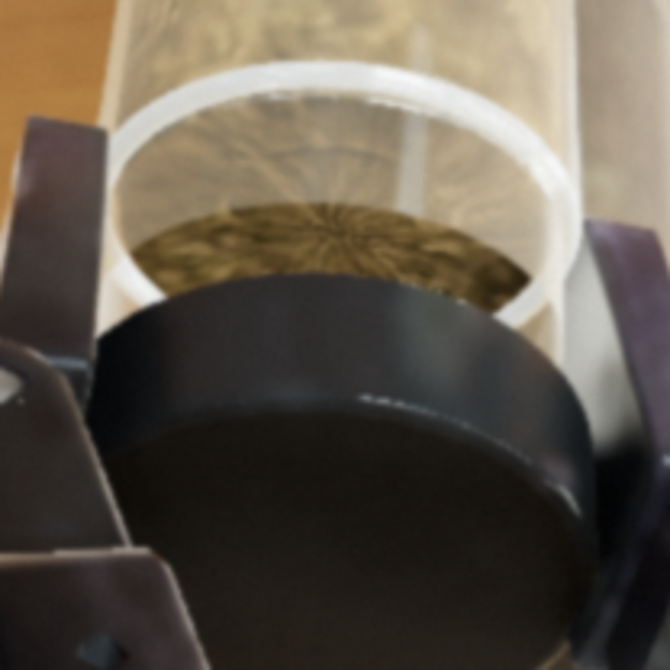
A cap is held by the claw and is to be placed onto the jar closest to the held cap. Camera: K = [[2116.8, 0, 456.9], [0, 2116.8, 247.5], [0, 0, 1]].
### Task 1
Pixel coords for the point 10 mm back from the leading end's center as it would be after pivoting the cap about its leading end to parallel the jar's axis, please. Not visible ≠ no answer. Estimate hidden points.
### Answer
(313, 567)
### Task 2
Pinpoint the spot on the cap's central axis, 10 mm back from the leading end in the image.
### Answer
(314, 558)
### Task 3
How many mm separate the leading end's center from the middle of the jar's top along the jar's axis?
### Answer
20.3 mm
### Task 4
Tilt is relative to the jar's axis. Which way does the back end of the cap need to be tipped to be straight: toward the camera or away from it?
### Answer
The back end needs to be tipped away from the camera.
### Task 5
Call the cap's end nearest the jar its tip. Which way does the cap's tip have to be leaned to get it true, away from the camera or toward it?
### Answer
Toward
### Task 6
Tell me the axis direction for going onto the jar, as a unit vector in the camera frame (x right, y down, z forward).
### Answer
[0.02, -0.80, 0.59]
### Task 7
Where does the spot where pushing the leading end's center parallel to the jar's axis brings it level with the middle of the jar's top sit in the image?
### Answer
(332, 258)
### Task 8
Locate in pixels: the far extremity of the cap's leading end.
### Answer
(310, 616)
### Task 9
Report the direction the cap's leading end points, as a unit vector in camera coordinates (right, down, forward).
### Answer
[0.00, -0.71, 0.70]
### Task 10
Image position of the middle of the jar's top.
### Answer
(332, 244)
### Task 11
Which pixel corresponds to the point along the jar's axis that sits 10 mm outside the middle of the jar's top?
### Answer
(326, 340)
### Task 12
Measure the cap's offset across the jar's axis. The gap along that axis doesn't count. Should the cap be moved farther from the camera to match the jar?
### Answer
No
